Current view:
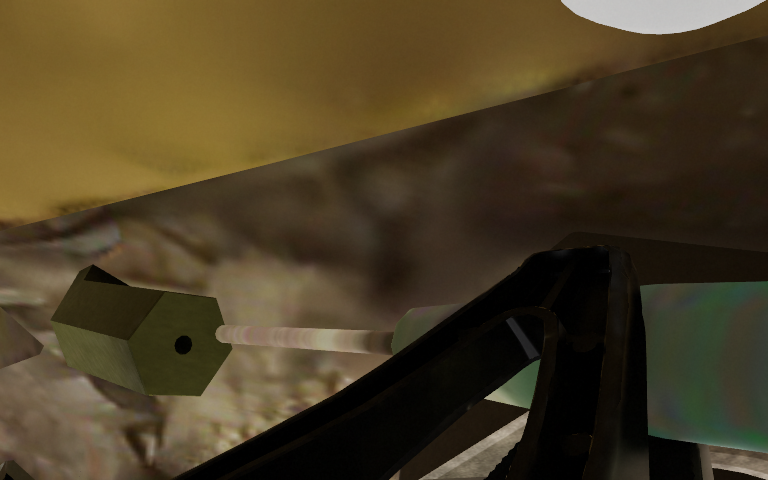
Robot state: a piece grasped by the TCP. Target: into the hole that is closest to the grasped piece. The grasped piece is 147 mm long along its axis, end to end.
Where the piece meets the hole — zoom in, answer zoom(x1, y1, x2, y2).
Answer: zoom(110, 210, 330, 430)
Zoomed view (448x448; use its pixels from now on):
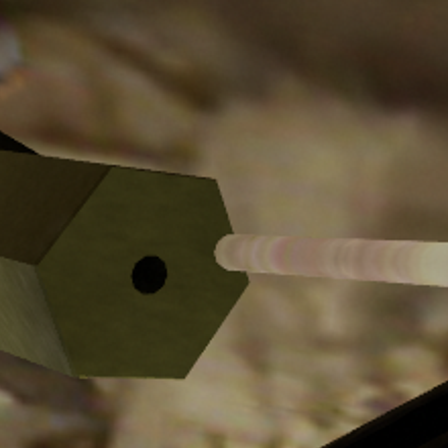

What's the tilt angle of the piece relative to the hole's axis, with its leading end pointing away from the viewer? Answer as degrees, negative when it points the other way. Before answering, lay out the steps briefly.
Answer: If it were straight, the piece would be seen about 32° from end-on
It's seen about 30° from end-on
Its back end leans 32 - 30 = 2° toward the viewer, so its leading end points away from the viewer
Final answer: +2

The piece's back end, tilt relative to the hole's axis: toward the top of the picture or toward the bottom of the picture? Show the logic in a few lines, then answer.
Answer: Leading end at [224, 251]
30 mm back along its center line: [386, 261]
If it were straight, that would be at [392, 285]
The difference has a component of 22.3 px toward the top of the picture
At about 10.81 px/mm, that's 22.3 / 10.81 = 2.1 mm
Its back end leans asin(2.1 / 30) = 4° that way, so its leading end points toward the bottom of the picture
Final answer: up

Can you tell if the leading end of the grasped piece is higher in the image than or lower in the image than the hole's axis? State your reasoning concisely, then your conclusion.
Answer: Leading end at [224, 251], hole at [149, 274]
Gap along the axis ≈ 22.3 mm
Pushed straight in, it lands at [126, 232]
Its miss has a component of 36.9 px toward the top of the picture
Scale that way ≈ 8.42 px/mm
Offset = 36.9 / 8.42 = 4.4 mm
Final answer: higher

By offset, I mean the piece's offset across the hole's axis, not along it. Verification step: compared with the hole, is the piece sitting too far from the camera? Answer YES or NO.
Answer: NO

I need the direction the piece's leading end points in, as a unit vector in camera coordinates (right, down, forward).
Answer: [-0.68, 0.07, 0.73]

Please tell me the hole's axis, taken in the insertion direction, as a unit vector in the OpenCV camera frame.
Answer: [-0.70, -0.01, 0.72]
